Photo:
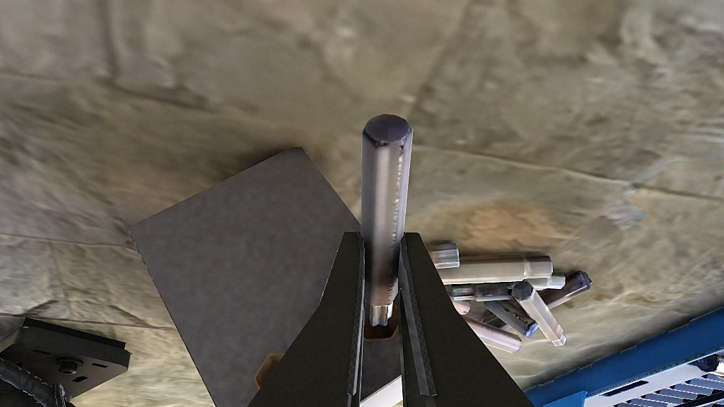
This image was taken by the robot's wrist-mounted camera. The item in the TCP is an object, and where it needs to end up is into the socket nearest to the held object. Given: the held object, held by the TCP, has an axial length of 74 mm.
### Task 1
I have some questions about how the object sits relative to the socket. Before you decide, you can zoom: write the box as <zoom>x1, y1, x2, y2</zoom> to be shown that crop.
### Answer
<zoom>270, 230, 420, 380</zoom>
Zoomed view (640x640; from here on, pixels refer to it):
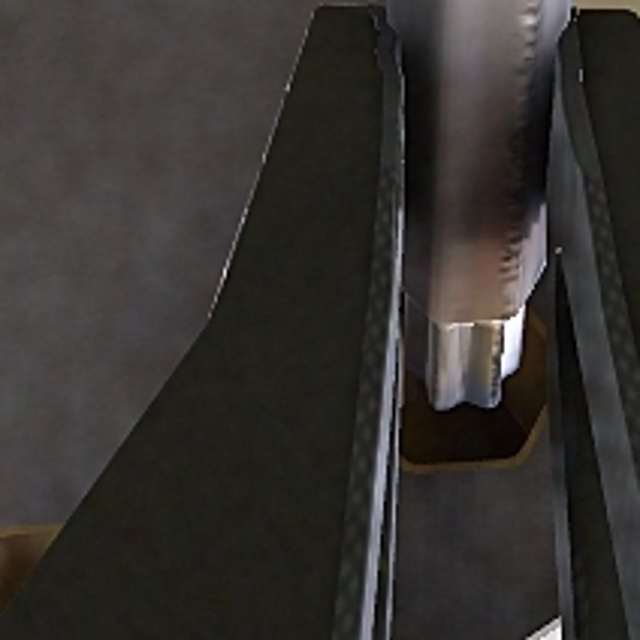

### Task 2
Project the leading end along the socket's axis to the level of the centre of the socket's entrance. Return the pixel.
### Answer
(461, 376)

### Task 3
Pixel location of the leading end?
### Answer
(461, 368)

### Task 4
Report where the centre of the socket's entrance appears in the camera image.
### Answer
(457, 374)

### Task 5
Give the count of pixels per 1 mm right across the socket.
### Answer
14.0

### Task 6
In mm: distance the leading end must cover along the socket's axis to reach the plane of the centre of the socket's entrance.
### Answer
1.4 mm

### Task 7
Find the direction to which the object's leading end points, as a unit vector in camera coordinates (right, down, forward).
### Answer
[-0.01, 0.68, 0.73]

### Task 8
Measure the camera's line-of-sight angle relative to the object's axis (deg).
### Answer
32.0°

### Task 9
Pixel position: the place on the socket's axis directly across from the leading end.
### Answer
(458, 367)

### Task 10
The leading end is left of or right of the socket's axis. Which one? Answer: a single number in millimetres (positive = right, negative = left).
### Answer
0.2

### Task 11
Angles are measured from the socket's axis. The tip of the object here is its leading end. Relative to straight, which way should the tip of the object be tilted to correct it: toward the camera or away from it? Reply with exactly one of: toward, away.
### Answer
away

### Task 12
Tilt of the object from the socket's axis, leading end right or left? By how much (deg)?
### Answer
Left, 0.5°

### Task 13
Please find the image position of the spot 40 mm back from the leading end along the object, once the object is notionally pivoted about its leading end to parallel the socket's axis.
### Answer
(470, 94)
